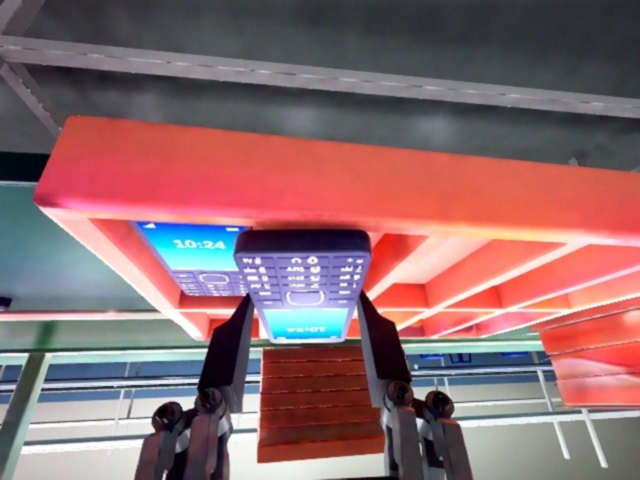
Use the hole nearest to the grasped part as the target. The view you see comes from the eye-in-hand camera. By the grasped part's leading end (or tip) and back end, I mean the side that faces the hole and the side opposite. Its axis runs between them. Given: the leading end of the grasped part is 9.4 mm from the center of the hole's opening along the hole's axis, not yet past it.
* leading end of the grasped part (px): (306, 290)
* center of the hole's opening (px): (329, 282)
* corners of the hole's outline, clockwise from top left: (288, 228), (430, 235), (350, 308), (274, 307)
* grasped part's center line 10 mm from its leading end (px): (306, 307)
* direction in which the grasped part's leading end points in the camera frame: [-0.02, -0.84, 0.54]
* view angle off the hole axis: 72°
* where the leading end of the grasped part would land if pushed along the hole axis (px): (305, 275)
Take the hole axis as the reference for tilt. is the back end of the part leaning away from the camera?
no
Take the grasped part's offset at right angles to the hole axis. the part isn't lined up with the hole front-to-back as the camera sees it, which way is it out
forward, toward the camera
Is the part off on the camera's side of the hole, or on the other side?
the camera's side
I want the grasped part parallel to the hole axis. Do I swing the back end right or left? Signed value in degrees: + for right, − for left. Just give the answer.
+1
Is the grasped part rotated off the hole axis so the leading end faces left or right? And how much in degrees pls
right, 1°
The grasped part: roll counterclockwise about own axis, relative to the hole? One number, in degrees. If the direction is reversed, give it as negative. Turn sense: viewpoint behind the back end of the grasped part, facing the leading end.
+9
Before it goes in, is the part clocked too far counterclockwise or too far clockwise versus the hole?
counterclockwise
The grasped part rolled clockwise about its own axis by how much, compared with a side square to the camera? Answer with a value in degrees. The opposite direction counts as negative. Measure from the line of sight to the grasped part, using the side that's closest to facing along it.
-1
